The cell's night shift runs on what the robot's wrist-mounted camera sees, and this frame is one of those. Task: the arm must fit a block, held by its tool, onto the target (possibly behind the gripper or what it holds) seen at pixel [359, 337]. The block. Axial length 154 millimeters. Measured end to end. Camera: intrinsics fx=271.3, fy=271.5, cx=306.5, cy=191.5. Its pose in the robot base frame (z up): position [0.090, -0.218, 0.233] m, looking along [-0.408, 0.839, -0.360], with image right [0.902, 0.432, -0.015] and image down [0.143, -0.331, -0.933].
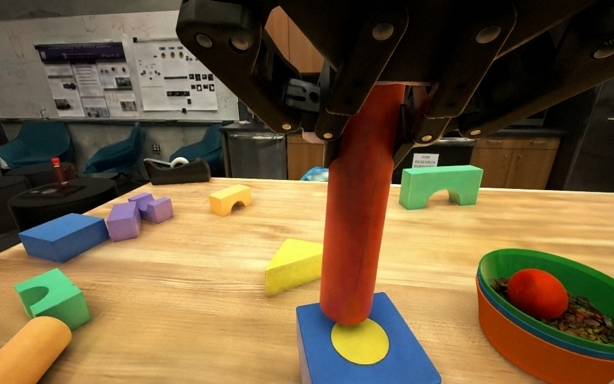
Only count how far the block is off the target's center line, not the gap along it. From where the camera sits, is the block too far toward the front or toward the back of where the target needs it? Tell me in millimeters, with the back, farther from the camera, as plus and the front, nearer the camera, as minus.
+17.2 mm

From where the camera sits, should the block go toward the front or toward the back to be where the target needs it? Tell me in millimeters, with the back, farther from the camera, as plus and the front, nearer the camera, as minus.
-17.2 mm

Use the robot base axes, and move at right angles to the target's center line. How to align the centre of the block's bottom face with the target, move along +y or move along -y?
-y

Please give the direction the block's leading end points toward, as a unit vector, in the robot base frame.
[-0.06, 0.01, -1.00]

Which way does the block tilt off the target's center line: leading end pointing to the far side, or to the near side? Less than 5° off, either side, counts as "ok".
ok

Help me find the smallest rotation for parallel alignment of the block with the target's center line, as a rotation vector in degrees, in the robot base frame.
[-1, -3, 0]

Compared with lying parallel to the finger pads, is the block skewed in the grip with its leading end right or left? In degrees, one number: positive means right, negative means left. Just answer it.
-1

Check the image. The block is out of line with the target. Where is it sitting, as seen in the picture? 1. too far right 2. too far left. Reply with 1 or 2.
2

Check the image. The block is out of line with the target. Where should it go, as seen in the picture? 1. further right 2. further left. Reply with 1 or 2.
1

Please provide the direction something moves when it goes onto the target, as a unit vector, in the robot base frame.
[0.00, 0.00, -1.00]

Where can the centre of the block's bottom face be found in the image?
(344,304)

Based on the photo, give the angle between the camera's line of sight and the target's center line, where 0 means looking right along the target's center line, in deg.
41°

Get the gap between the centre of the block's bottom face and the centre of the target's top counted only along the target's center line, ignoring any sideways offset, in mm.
10.2 mm

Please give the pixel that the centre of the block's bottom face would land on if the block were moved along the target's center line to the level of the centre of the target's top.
(344,315)

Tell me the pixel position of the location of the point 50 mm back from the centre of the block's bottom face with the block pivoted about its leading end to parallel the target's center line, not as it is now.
(347,245)

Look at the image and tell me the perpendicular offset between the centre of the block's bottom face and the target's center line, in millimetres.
20.7 mm
